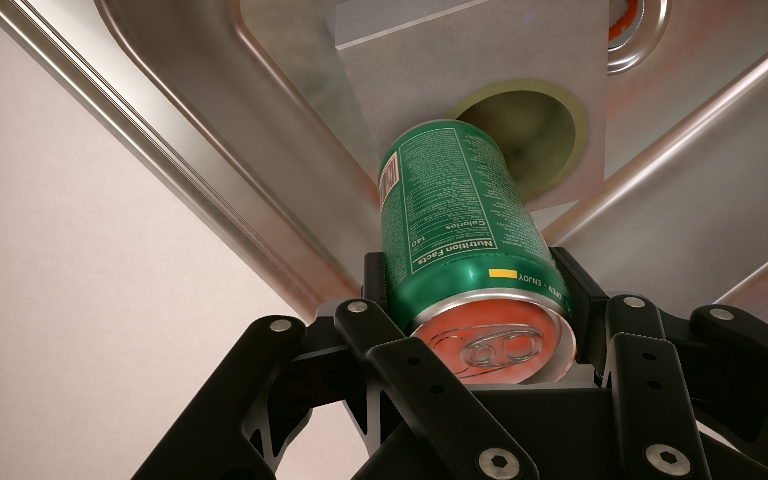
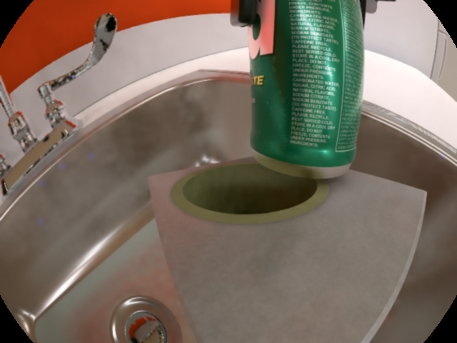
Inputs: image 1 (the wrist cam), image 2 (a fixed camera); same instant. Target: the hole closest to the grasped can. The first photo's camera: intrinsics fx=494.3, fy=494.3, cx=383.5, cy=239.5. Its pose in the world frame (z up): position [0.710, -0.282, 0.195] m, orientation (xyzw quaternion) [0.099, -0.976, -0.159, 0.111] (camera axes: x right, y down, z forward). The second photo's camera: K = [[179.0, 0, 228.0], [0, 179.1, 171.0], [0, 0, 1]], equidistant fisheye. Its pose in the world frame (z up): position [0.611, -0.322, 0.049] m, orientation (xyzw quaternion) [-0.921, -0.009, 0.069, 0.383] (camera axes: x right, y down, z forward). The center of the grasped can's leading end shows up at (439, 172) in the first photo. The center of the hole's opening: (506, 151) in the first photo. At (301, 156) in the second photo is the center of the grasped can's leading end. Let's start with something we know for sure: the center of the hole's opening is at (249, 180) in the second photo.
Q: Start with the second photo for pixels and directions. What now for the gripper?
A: Swing the grasped can's tail end 5 degrees to the left and 8 degrees further from the camera, pivoting on its leading end. Shift the grasped can 25.2 mm to the left and 17.5 mm nearer to the camera. Then slide it straight in.
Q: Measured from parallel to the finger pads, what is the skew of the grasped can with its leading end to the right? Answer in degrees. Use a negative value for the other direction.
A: 0
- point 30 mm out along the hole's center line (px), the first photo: (522, 197)
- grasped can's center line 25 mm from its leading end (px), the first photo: (447, 204)
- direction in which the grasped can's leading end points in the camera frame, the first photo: [-0.04, -0.62, 0.79]
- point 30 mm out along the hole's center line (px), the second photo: (245, 112)
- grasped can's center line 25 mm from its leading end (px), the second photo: (306, 108)
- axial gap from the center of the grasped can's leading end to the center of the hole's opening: 7.2 mm
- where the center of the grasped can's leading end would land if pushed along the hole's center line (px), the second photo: (301, 169)
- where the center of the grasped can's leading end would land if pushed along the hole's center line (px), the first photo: (437, 162)
